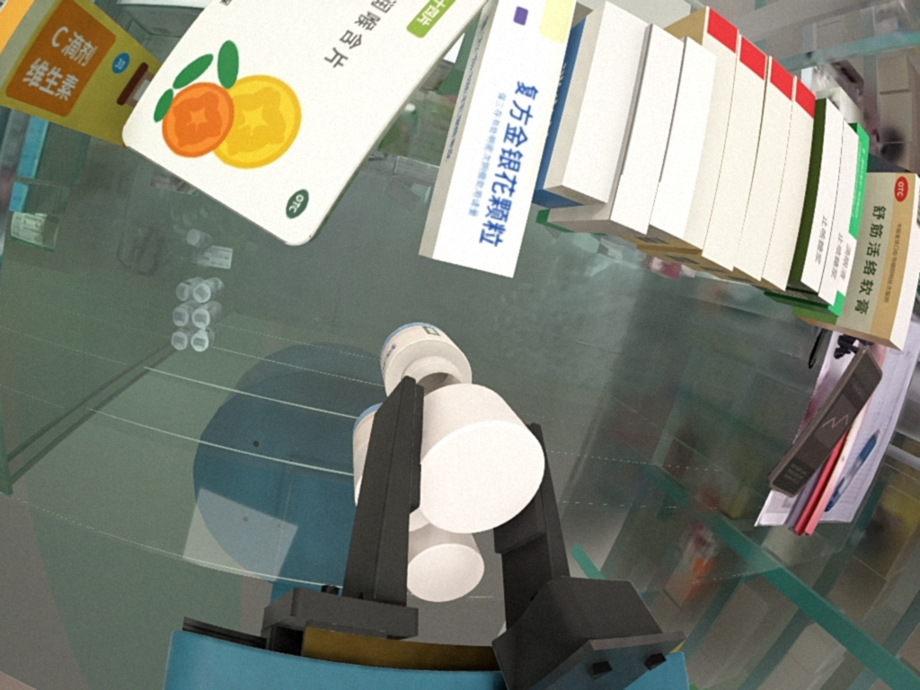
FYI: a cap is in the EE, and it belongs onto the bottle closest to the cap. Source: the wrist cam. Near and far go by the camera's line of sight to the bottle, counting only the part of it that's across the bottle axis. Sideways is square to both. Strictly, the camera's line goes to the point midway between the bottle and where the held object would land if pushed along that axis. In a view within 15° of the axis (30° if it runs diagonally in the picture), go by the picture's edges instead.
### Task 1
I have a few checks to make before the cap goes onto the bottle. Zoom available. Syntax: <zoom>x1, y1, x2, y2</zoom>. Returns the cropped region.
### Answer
<zoom>330, 310, 550, 530</zoom>
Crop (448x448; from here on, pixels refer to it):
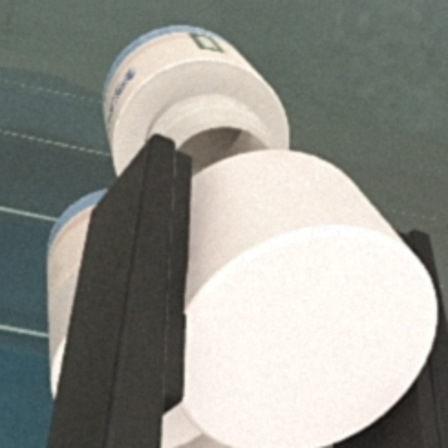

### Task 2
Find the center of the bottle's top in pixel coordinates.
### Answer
(221, 182)

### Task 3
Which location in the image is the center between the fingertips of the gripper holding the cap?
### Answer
(264, 227)

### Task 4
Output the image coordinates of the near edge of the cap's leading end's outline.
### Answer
(208, 165)

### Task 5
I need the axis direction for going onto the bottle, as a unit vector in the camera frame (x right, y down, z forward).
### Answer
[-0.23, -0.23, 0.95]

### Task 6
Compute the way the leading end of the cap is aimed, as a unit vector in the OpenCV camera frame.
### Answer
[-0.28, -0.32, 0.90]

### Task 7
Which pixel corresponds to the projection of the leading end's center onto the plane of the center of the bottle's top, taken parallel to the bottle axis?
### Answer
(220, 186)

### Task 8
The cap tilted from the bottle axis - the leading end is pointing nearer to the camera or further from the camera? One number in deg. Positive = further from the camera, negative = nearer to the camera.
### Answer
-6

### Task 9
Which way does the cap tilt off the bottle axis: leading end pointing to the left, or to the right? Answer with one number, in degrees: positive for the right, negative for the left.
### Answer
-1
